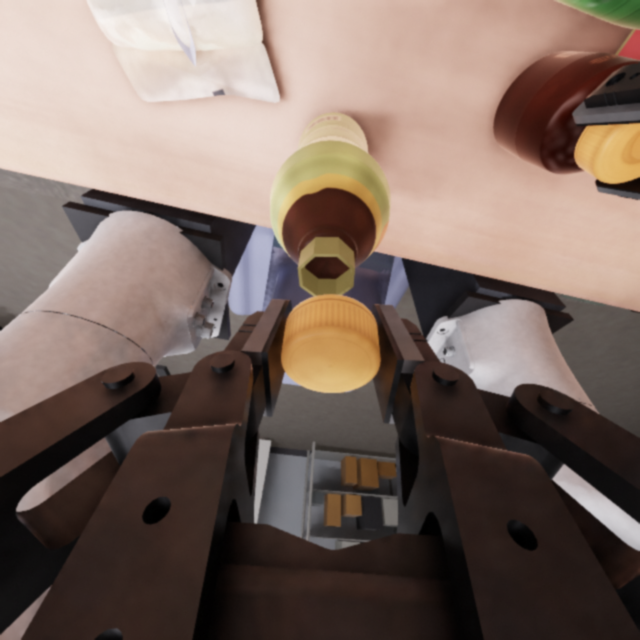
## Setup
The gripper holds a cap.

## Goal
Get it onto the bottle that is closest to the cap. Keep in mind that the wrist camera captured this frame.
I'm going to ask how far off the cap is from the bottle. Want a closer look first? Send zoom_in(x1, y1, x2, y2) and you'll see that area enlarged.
zoom_in(210, 200, 400, 390)
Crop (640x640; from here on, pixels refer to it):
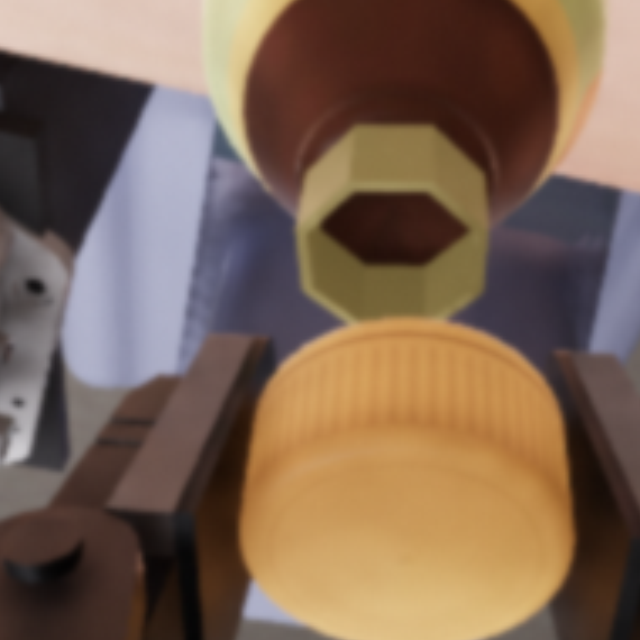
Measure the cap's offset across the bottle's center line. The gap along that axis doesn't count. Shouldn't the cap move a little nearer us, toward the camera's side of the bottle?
No
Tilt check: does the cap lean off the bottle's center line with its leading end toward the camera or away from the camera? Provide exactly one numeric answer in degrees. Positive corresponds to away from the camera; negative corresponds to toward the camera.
8
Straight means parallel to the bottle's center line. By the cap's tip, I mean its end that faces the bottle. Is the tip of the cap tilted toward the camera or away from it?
away
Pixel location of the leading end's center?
[407, 437]
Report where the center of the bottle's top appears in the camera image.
[391, 262]
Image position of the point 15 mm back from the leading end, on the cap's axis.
[404, 549]
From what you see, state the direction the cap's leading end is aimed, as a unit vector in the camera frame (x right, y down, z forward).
[0.05, -0.65, 0.76]
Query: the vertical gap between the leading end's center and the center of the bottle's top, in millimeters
31 mm
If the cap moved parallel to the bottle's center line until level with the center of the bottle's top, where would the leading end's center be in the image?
[413, 251]
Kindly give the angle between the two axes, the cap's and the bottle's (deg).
8 deg
